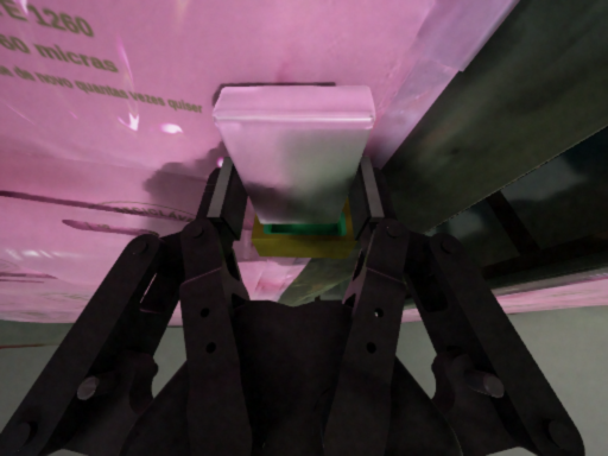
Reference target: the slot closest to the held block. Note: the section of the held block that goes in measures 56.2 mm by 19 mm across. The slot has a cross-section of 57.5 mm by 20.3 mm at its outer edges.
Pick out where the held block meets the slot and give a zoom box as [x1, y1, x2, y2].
[170, 70, 440, 340]
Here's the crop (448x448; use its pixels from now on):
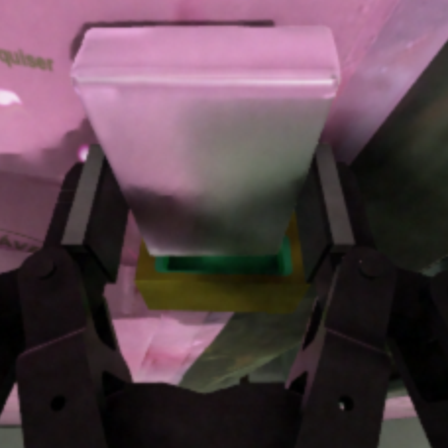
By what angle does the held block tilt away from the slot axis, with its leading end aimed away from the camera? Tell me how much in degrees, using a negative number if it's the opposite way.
4
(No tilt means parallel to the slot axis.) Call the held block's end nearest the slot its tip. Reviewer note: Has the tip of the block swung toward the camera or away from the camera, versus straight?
The tip has swung 4° away from the camera.
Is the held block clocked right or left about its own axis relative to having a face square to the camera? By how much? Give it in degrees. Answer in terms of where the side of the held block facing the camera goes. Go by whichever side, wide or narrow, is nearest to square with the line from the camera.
3 degrees left
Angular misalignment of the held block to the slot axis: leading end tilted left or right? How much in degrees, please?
1 degree right
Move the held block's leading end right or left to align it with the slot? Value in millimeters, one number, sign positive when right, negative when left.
4.6
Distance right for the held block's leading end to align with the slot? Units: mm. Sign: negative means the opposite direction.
4.6
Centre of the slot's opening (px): (223, 252)
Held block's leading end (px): (213, 238)
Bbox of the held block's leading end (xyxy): [149, 221, 277, 257]
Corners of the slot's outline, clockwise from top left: (166, 234), (281, 236), (285, 273), (161, 270)
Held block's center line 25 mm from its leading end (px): (212, 204)
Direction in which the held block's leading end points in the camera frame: [0.00, 0.43, 0.90]
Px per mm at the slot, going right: 2.1
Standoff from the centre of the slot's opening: 12.9 mm
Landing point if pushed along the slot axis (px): (214, 253)
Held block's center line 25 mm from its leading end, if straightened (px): (213, 201)
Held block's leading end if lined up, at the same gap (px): (224, 237)
